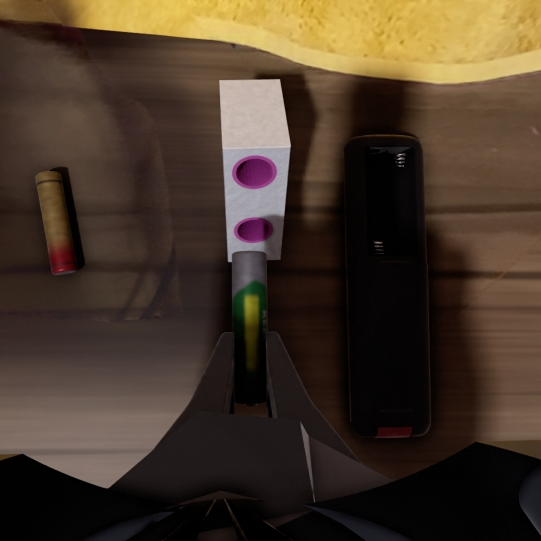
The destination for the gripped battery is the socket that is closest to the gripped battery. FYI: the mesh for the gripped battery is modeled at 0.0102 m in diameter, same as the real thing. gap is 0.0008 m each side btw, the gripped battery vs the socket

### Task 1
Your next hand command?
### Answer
Tilt the gripped battery's rear end 4 degrees right and 31 degrees towards the camera, pivoting on its leading end. Shift the gripped battery 3.8 mm right and 5.0 mm towards the camera. Then push it straight in.
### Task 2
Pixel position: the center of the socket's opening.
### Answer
(254, 172)
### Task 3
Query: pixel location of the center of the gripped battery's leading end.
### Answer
(249, 252)
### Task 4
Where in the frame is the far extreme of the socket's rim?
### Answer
(255, 186)
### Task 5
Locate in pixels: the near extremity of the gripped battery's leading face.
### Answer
(247, 250)
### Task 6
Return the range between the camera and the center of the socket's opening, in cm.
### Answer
16.3 cm
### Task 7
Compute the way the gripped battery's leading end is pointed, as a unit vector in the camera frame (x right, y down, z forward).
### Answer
[-0.02, -1.00, 0.09]
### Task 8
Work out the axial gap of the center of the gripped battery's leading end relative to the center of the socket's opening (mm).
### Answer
28.0 mm
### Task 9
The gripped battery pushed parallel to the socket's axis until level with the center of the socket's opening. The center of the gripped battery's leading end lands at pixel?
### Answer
(243, 185)
